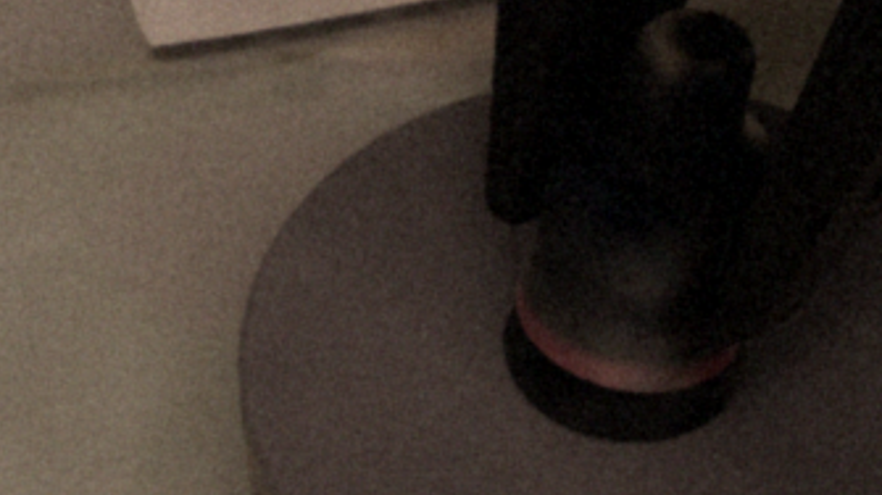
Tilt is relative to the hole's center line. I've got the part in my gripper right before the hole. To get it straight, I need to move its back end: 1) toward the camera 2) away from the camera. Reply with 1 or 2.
1
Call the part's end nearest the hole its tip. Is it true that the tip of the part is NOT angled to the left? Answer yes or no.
no
